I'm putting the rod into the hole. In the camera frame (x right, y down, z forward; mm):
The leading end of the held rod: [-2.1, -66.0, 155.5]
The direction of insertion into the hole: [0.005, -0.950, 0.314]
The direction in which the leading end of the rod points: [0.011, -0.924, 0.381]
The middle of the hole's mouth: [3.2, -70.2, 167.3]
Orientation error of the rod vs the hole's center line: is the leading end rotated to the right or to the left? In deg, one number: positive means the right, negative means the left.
0

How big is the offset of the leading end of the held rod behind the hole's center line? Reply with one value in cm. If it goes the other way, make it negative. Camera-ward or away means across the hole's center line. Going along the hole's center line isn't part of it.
-0.99

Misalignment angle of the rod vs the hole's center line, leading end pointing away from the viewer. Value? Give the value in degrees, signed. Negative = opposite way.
4

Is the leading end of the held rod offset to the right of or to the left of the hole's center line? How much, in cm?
0.53 cm left
